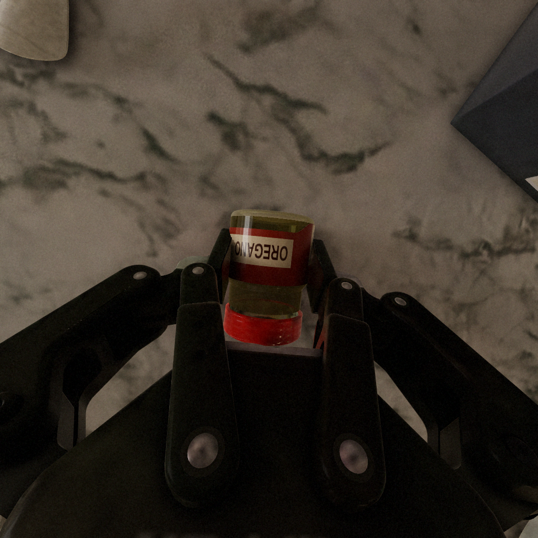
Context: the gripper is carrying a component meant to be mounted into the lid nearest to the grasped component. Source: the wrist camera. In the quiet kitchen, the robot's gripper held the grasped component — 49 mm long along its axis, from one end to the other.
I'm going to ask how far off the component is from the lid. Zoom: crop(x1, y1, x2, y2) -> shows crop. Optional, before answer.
crop(170, 170, 350, 350)
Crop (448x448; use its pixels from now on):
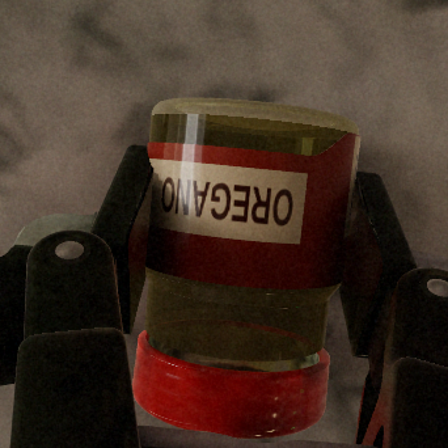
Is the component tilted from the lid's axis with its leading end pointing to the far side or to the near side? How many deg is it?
1° to the far side
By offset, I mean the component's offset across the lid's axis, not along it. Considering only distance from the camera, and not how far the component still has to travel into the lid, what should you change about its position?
Move it farther from the camera
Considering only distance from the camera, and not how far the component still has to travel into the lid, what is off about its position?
It is too close to the camera
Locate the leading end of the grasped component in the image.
(235, 331)
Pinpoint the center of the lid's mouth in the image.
(234, 342)
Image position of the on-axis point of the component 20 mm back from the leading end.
(243, 243)
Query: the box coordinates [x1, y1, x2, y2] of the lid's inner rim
[144, 320, 323, 372]
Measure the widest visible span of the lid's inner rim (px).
179
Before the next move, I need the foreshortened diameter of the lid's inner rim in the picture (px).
49
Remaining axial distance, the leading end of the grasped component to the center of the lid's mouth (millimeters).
3.1 mm
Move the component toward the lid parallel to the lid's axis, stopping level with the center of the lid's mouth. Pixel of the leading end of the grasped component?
(233, 345)
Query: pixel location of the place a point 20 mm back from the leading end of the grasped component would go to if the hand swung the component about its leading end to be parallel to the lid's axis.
(244, 243)
